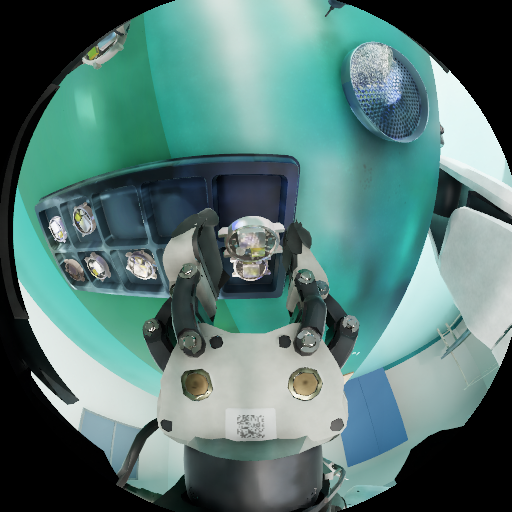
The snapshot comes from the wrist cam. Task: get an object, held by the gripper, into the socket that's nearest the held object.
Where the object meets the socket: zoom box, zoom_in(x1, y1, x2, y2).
zoom_in(170, 130, 300, 260)
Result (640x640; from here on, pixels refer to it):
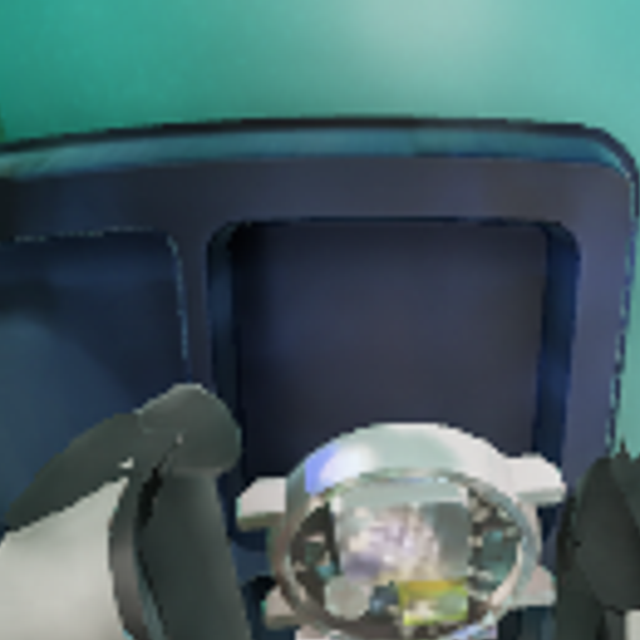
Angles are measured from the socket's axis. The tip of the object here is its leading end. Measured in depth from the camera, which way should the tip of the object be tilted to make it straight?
Away from the camera
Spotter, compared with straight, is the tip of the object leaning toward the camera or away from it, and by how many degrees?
Toward the camera, 15°
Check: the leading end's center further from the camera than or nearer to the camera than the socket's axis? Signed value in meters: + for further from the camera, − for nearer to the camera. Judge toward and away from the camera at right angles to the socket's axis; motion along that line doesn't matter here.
0.0049
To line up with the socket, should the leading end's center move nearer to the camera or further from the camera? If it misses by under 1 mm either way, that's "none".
Nearer
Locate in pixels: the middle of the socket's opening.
[392, 395]
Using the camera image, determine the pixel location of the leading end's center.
[401, 518]
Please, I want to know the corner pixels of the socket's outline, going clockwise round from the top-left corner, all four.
[205, 223], [580, 224], [549, 549], [230, 553]
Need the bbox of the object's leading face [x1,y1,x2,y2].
[275, 416, 528, 602]
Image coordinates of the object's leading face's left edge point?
[275, 530]
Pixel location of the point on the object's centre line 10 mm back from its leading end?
[405, 569]
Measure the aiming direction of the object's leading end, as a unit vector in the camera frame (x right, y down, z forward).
[-0.07, -0.76, 0.65]
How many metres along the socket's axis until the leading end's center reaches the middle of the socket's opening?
0.0369 m
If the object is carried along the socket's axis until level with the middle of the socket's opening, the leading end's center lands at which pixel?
[392, 421]
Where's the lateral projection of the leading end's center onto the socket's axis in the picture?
[401, 487]
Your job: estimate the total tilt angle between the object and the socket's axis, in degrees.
15
